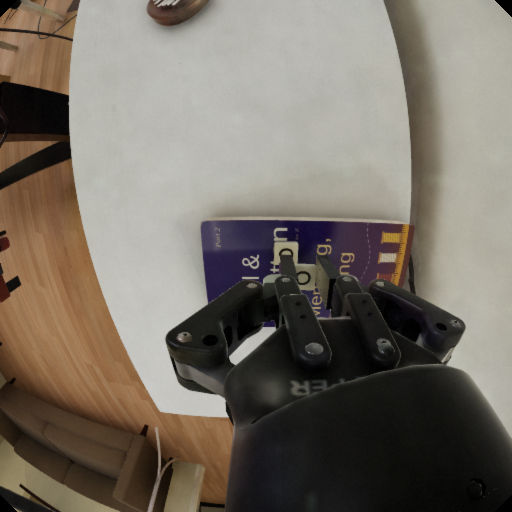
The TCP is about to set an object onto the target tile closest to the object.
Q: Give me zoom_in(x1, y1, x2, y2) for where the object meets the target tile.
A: zoom_in(240, 210, 340, 310)
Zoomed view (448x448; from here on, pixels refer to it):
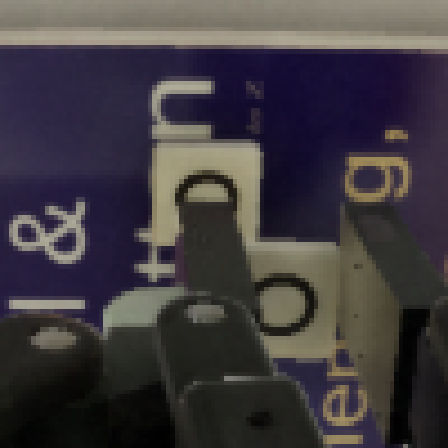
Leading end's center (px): [277, 296]
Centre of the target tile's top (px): [207, 199]
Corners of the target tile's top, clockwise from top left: [154, 147], [263, 147], [257, 249], [152, 249]
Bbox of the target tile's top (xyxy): [152, 147, 263, 249]
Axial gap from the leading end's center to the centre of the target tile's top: 22.7 mm
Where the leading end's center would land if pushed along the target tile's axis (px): [258, 243]
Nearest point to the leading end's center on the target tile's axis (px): [220, 248]
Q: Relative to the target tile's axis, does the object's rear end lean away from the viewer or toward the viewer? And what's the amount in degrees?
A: Hard to tell from this view: probably between 11 degrees toward and 17 degrees away. A closer look or another angle would help.
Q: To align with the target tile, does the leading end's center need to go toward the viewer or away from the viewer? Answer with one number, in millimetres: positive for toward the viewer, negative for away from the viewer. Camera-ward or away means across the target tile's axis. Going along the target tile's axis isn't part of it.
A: 11.3
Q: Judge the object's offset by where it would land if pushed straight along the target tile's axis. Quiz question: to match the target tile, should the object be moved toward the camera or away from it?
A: Toward it
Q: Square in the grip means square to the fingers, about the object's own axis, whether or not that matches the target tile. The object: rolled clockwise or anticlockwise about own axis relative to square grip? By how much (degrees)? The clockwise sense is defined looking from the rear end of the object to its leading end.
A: Clockwise, 1 degree
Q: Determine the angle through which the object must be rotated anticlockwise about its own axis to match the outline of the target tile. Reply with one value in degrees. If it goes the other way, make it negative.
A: 1
